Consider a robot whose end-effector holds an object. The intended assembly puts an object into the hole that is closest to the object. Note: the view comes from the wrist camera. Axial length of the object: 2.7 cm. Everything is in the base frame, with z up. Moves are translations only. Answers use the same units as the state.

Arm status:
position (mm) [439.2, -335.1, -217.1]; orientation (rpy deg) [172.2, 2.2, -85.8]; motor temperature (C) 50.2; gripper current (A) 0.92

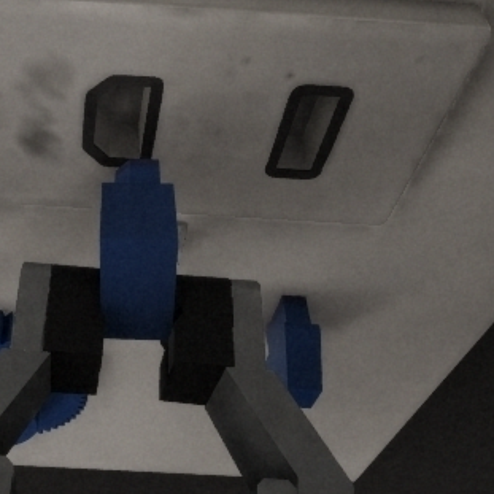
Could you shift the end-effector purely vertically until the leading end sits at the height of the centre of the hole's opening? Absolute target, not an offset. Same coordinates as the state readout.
[439.2, -335.1, -231.6]
